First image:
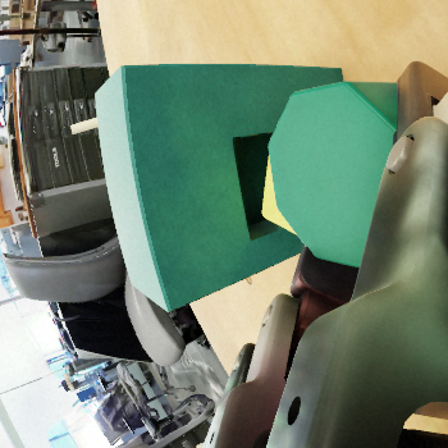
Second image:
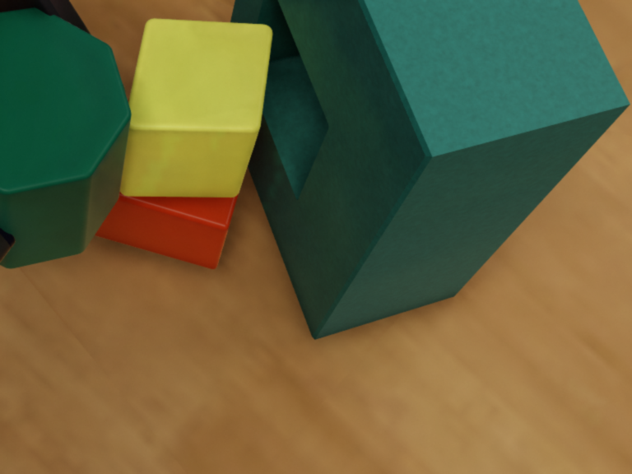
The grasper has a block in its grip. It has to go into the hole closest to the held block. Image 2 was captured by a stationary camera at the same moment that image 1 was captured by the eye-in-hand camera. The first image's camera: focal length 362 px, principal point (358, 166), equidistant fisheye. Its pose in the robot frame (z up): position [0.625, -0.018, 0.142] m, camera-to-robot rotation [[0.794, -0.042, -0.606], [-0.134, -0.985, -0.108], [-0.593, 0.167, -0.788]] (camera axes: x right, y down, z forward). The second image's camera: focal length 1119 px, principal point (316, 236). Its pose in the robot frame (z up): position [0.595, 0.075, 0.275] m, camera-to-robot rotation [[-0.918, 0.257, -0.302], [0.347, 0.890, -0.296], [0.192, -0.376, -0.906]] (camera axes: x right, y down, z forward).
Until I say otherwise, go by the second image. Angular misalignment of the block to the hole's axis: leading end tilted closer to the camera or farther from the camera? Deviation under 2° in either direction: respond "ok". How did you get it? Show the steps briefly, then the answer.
If it were straight, the block would be seen about 81° from end-on
It's seen about 80° from end-on
Its rear end leans 81 - 80 = 1° closer to the camera, so its leading end points farther from the camera
So: ok
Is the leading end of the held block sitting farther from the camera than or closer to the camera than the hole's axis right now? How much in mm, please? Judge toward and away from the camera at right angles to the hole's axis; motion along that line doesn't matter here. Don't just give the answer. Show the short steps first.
The second image: leading end at (115, 126), hole at (283, 94)
The first image: leading end at (324, 163), hole at (280, 179)
Let g be the gap along the axis, d the offset away from the second image's camera, and s the offset downward in the second image
s ≈ -1.7 mm
In the second image it looks 34.7 mm out along the axis: 0.95 g + 0.31 d = 34.7
In the first image it looks 12.2 mm out along the axis: 0.65 g + 0.73 d + 0.21 s = 12.2
Solving: g = 43.6 mm, d = -21.6 mm
So: 21.6 mm closer
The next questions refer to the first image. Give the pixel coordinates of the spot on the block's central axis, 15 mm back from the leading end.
(368, 163)
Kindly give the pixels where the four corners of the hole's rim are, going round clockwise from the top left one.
(232, 137), (307, 127), (320, 213), (250, 241)
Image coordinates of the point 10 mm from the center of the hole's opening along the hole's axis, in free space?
(297, 179)
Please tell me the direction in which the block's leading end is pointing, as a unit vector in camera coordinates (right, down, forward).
[-0.78, 0.00, 0.63]
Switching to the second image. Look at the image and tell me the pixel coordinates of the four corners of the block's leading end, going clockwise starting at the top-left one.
(109, 37), (134, 120), (121, 204), (100, 130)
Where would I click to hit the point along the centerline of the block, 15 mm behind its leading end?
(42, 139)
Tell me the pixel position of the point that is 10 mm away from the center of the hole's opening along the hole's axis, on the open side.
(243, 104)
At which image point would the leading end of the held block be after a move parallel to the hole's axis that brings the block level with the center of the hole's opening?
(310, 80)
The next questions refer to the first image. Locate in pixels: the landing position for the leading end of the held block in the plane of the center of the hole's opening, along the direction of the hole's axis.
(237, 169)
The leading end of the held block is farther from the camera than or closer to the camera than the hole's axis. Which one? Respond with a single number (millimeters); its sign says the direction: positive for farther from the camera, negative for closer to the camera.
-20.4
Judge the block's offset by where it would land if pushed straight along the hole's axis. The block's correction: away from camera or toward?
Away from the camera.
